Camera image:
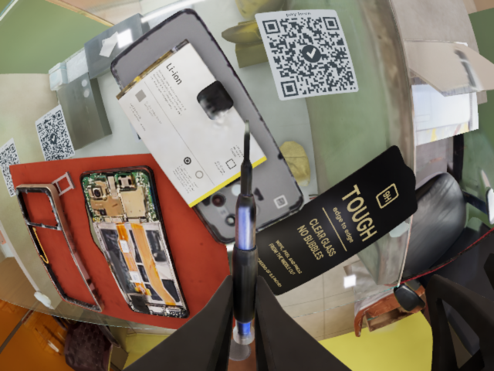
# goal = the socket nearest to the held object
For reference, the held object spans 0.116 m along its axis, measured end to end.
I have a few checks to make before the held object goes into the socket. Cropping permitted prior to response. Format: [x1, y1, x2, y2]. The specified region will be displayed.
[180, 261, 290, 371]
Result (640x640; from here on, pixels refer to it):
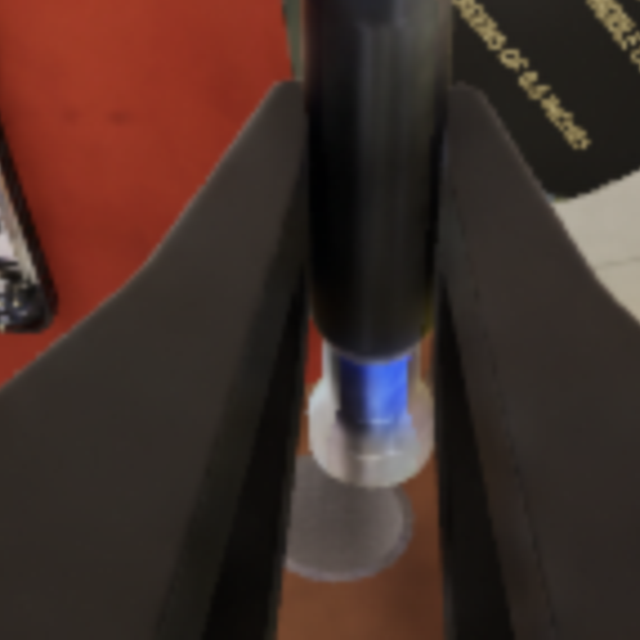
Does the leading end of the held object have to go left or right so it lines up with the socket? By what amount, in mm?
left, 3.4 mm
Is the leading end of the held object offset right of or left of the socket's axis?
right
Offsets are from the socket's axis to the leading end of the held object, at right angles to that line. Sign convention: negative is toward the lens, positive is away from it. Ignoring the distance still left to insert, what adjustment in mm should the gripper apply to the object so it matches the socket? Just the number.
5.5
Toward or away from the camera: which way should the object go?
Away from the camera
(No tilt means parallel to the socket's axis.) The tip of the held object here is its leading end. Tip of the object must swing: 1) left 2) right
1
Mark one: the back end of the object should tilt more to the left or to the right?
right
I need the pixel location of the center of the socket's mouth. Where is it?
(332, 515)
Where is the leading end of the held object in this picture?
(371, 442)
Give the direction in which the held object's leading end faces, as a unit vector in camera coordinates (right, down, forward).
[-0.01, 0.95, 0.32]
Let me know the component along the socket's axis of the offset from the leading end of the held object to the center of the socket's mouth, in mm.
27.3 mm
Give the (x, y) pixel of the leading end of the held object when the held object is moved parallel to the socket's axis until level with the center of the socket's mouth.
(357, 556)
